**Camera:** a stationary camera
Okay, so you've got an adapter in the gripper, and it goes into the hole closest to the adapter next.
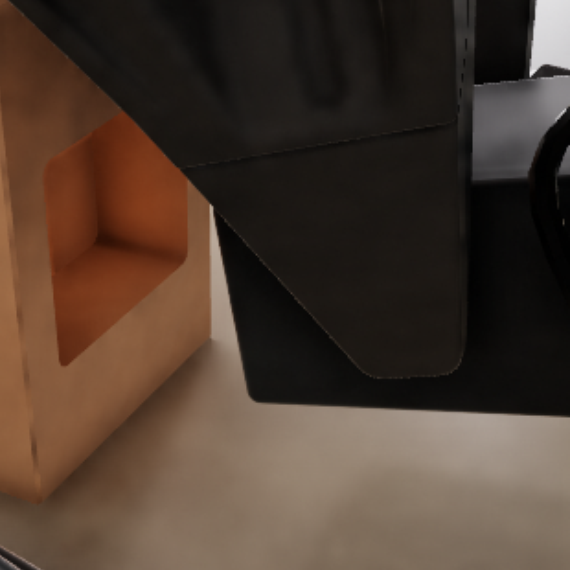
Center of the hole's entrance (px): (123, 217)
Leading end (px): (272, 248)
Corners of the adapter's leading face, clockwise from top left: (298, 100), (325, 284), (245, 408), (205, 202)
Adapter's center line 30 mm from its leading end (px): (501, 241)
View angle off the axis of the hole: 61.3 degrees
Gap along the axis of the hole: 24 mm
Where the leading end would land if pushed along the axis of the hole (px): (122, 218)
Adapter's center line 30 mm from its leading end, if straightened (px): (493, 292)
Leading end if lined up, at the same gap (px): (273, 247)
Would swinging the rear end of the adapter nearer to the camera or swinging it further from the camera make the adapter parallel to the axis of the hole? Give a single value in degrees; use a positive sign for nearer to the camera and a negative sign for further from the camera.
0.5
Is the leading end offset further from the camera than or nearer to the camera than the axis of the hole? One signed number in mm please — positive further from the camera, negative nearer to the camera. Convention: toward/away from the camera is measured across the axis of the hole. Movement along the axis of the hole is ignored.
0
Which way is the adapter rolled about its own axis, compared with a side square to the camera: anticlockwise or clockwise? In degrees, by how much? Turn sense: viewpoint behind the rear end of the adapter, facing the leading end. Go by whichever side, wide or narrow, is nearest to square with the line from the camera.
Anticlockwise, 24.7 degrees
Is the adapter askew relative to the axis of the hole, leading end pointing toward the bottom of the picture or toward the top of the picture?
Down
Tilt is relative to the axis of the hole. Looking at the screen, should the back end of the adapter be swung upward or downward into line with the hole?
downward
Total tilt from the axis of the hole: 12.5 degrees
